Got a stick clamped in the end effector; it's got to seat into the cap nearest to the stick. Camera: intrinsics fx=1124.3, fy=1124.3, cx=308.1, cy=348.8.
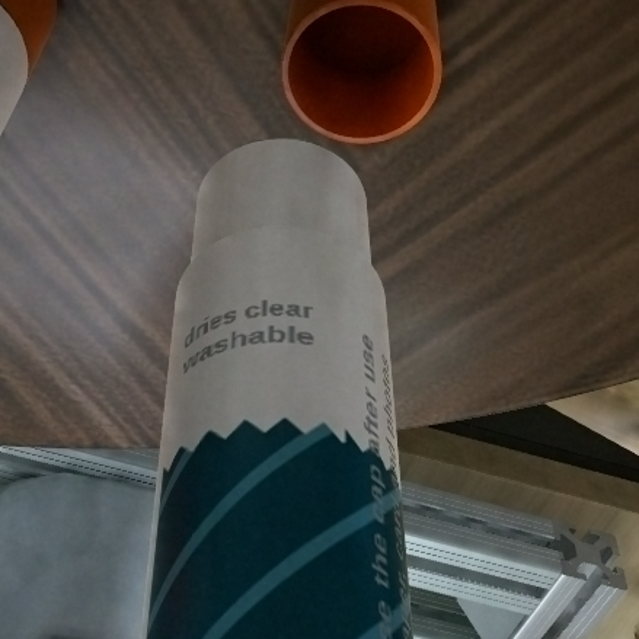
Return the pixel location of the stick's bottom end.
[282, 191]
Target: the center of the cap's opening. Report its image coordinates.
[360, 74]
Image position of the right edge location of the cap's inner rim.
[434, 80]
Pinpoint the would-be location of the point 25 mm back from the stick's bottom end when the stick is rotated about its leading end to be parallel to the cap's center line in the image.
[268, 304]
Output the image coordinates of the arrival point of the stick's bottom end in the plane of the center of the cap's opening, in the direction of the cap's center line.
[297, 69]
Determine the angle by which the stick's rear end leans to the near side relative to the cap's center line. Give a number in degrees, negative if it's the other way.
-4.4
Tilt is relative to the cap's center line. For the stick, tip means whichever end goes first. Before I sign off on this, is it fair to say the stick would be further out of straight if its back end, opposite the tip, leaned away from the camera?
Yes
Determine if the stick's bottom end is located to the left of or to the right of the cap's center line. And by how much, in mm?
10.4 mm left
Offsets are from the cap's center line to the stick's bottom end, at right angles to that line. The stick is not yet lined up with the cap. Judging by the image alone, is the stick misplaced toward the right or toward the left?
Toward the left
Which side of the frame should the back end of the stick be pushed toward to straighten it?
Left
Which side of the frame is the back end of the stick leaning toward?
Right
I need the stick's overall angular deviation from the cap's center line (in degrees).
5.7
